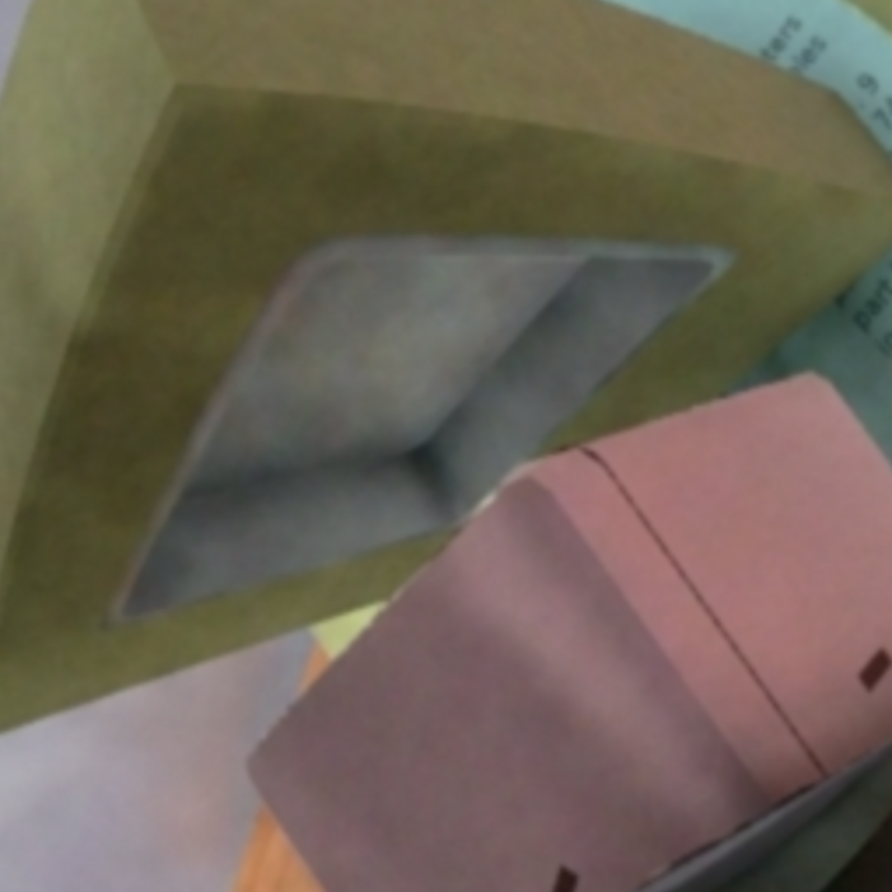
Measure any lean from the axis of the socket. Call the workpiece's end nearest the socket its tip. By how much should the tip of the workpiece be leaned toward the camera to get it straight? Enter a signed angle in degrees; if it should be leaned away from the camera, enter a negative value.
-3°

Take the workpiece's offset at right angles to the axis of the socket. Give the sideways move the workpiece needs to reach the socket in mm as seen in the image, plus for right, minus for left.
-4.7 mm

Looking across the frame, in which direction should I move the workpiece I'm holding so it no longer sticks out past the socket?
To the left.

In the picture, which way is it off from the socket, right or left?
right

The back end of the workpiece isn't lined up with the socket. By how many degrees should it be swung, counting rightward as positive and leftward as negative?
-4°

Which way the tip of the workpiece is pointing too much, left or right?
It points too much to the left.

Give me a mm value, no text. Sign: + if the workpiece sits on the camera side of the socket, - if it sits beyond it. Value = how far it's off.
6.0

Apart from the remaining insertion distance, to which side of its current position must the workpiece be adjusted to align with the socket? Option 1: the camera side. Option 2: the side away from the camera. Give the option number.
2

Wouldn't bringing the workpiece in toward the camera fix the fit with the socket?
No
